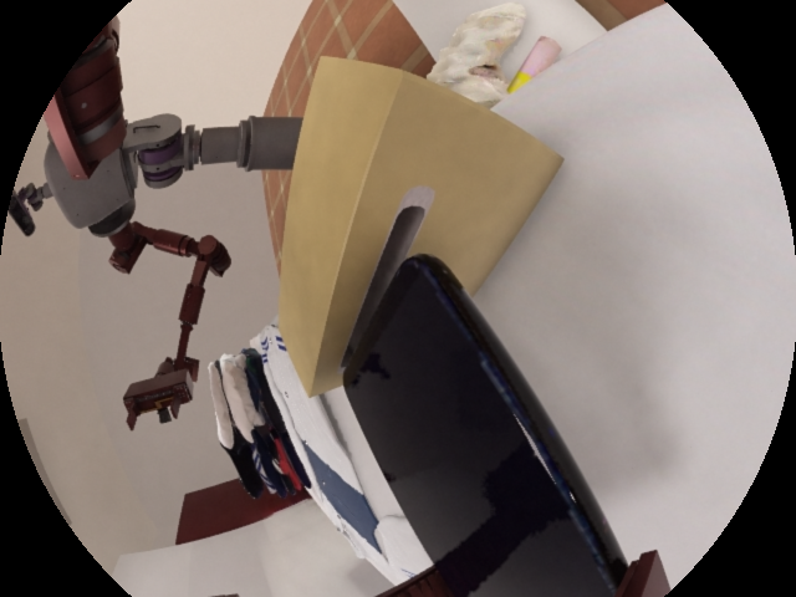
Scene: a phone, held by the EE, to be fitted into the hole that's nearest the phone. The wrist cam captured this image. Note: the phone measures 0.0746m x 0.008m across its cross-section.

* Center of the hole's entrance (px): (371, 308)
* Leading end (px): (371, 326)
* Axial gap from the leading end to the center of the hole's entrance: 2.9 mm
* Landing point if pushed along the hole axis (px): (367, 320)
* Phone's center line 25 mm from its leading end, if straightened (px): (413, 389)
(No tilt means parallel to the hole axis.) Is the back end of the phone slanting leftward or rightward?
It slants leftward.
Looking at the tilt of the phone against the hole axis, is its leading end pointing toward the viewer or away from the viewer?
Away
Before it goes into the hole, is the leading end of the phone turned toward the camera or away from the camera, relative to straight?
away
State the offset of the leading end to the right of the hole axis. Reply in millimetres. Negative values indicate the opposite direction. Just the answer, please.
-3.2
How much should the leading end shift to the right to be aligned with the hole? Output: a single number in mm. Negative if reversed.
3.2
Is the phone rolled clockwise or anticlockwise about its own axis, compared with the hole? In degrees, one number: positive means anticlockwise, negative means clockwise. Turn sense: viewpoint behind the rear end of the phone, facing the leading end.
-2.4
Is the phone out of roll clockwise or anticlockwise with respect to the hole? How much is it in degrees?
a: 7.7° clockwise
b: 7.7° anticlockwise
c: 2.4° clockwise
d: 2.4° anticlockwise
c
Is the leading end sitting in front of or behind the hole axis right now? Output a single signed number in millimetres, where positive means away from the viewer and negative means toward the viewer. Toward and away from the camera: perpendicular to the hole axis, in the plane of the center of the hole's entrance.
5.2
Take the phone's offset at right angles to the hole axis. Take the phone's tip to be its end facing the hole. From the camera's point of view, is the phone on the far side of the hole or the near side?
The far side
